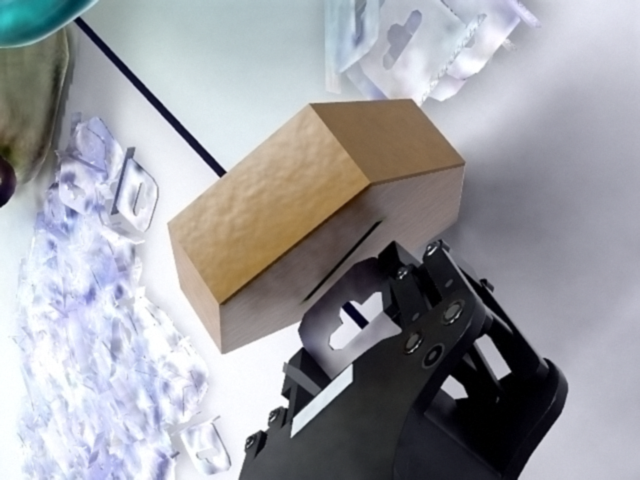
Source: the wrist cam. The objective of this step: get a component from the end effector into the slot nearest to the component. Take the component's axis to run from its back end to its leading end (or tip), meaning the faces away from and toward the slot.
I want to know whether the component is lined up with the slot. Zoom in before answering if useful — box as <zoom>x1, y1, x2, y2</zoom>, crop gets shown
<zoom>240, 190, 450, 400</zoom>
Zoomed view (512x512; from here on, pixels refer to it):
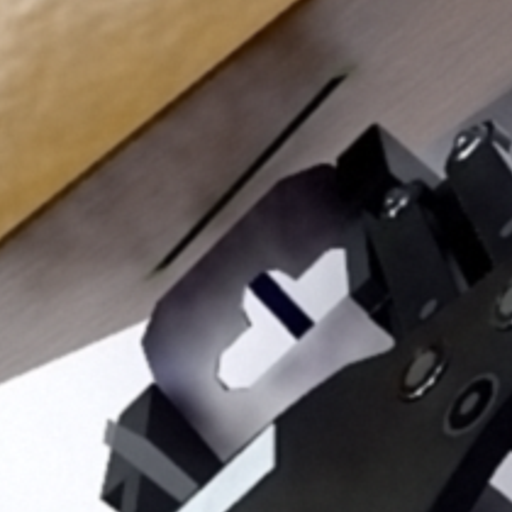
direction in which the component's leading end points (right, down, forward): [-0.65, -0.72, 0.23]
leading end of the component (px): [218, 241]
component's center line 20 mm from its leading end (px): [321, 357]

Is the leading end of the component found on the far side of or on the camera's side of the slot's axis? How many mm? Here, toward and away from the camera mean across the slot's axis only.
far side, 7.8 mm
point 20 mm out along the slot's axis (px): [337, 307]

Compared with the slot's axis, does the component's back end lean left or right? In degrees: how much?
right, 6 degrees

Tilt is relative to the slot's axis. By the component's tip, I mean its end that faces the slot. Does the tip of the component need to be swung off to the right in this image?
Yes.
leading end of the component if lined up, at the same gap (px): [256, 197]

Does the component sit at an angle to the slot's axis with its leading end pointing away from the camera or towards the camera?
towards

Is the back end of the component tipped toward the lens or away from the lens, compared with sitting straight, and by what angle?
Away from the lens, 3°
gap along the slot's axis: 2.9 mm
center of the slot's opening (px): [243, 179]
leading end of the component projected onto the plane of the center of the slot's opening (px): [206, 223]

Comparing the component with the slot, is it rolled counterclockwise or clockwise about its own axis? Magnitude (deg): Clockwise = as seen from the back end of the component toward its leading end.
clockwise, 20 degrees

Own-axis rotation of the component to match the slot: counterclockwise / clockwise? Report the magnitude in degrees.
counterclockwise, 20 degrees
